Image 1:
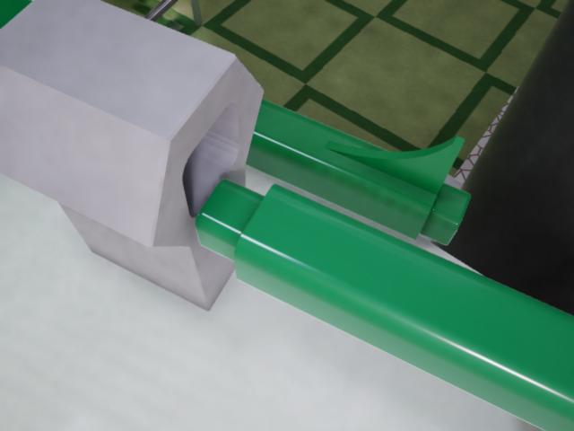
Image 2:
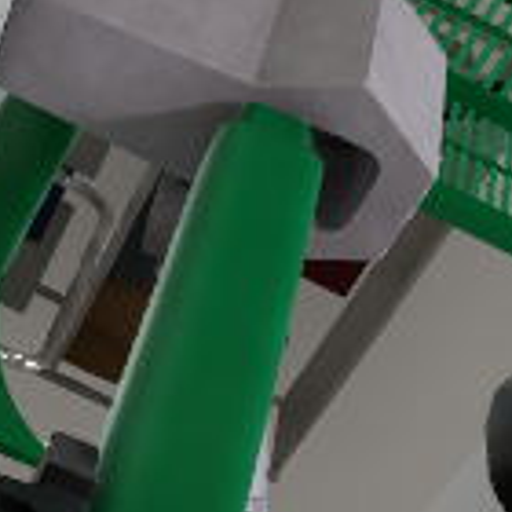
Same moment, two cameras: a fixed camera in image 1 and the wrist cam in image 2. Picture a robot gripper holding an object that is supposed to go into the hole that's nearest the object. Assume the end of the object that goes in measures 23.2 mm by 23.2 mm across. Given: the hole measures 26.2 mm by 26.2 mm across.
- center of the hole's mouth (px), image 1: (213, 161)
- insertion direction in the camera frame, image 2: [0.23, -0.52, 0.82]
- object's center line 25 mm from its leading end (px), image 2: (248, 208)
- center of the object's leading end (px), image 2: (268, 137)
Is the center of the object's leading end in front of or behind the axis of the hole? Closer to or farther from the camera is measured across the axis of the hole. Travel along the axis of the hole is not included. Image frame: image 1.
behind
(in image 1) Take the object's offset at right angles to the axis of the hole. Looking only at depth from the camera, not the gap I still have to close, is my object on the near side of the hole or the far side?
It's on the far side.
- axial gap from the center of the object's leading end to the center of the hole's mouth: 2.3 mm
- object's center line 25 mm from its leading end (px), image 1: (293, 249)
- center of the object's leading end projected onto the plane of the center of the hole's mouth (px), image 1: (204, 207)
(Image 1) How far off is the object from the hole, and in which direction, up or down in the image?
12.2 mm down
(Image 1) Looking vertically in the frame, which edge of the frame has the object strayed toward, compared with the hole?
The bottom edge
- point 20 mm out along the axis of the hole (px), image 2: (297, 234)
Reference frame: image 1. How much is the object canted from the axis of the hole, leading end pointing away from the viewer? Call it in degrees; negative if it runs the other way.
0.4
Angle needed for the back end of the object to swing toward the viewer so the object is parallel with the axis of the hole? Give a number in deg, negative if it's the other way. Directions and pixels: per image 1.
-0.4
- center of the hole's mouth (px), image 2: (310, 177)
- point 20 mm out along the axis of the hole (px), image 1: (282, 192)
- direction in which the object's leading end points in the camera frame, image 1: [-0.89, -0.41, 0.20]
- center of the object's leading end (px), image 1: (211, 211)
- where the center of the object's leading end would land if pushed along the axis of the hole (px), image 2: (270, 131)
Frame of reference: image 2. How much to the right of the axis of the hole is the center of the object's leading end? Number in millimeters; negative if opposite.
-11.2
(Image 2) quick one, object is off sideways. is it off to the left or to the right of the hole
to the left
